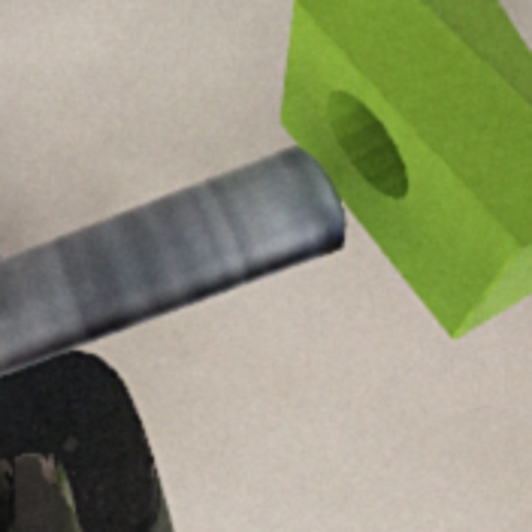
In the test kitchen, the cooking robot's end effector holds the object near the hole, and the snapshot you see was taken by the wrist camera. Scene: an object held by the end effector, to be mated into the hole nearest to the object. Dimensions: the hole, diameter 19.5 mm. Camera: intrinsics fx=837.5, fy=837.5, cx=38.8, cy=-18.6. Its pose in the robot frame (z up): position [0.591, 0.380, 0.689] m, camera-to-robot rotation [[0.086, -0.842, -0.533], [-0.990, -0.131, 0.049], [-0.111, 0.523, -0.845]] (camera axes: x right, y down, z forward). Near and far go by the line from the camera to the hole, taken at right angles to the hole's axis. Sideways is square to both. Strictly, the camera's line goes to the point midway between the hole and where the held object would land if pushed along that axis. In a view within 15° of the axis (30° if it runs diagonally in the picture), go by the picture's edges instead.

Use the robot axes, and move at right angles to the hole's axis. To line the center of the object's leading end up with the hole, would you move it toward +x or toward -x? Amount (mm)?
+x, 12 mm
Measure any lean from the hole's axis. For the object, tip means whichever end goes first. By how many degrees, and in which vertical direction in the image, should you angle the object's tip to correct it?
8° up
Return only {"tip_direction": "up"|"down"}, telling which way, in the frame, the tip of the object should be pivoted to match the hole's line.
{"tip_direction": "up"}
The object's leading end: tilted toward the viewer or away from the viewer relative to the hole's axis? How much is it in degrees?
toward, 4°
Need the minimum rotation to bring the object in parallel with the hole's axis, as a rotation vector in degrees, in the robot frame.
[8, 3, 1]
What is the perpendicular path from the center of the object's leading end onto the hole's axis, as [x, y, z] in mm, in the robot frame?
[12.3, 2.5, 5.1]
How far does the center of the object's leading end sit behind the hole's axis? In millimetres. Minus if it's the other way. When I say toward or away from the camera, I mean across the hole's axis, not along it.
13
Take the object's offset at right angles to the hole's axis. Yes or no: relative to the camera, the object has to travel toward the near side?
Yes
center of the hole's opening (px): [365, 143]
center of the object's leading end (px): [326, 192]
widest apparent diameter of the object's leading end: 106 px
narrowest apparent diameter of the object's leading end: 26 px
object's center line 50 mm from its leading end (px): [60, 293]
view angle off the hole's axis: 67°
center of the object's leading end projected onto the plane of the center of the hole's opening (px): [352, 177]
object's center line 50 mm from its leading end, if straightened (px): [75, 331]
